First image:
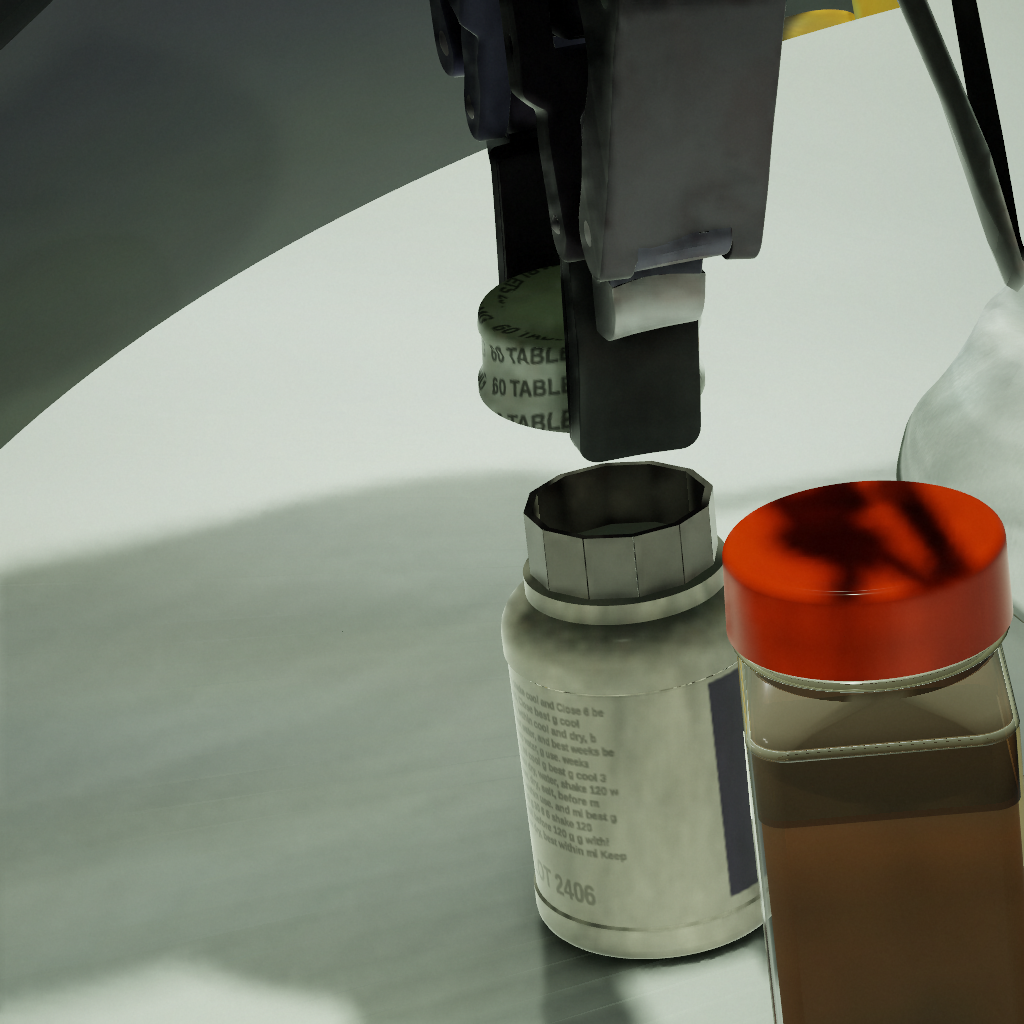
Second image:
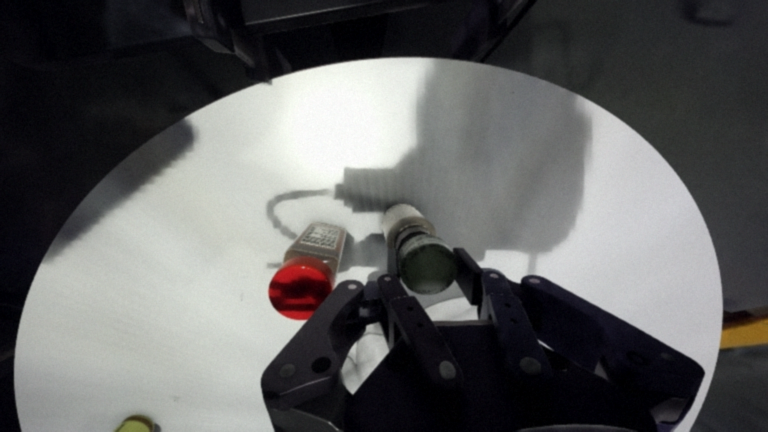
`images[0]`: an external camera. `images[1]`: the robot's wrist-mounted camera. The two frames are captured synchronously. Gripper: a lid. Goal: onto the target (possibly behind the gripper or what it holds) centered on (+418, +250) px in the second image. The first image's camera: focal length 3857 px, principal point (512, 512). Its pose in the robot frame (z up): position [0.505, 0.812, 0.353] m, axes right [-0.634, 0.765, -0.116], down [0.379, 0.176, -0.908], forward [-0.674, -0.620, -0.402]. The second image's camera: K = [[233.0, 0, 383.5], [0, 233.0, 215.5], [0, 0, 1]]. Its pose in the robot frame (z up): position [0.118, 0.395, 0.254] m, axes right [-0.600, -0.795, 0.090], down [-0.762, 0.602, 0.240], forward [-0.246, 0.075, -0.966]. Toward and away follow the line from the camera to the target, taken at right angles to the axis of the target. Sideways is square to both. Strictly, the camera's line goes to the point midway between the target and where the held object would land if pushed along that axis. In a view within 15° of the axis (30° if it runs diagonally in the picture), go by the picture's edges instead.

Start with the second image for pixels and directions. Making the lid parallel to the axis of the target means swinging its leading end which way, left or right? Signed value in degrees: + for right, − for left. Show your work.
Leading end at (424, 259)
10 mm back along its center line: (427, 266)
If it were straight, that would be at (428, 266)
The difference has a component of 1.4 px left
At about 1.48 px/mm, that's 1.4 / 1.48 = 0.9 mm
Its rear end leans asin(0.9 / 10) = 5° that way, so its leading end points right
Answer: -5

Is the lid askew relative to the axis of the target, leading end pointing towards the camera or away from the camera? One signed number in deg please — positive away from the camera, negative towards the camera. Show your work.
If it were straight, the lid would be seen about 29° from end-on
It's seen about 30° from end-on
Its rear end leans 30 - 29 = 1° away from the camera, so its leading end points towards the camera
Answer: -1

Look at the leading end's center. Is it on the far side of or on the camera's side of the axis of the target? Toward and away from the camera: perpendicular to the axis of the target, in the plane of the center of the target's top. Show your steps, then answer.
The second image: leading end at (424, 259), target at (418, 250)
The first image: leading end at (591, 383), target at (617, 497)
Let g be the gap along the axis, d the offset away from the second image's camera, and s the offset to the right in the second image
s ≈ 0.9 mm
In the second image it looks 7.9 mm out along the axis: 0.44 g + 0.9 d = 7.9
In the first image it looks 20.2 mm out along the axis: 0.92 g + 0.27 d + 0.29 s = 20.2
Solving: g = 22.3 mm, d = -2.1 mm
Answer: Camera's side
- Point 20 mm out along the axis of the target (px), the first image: (605, 393)
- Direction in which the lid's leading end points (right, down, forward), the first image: [0.04, 0.89, 0.46]
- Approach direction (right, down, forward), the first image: [0.12, 0.91, 0.40]
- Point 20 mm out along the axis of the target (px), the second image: (424, 261)
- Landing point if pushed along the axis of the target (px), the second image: (417, 248)
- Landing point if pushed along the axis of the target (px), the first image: (605, 501)

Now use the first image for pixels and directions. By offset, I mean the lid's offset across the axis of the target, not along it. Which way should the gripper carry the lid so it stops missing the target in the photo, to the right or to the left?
It should carry it to the right.
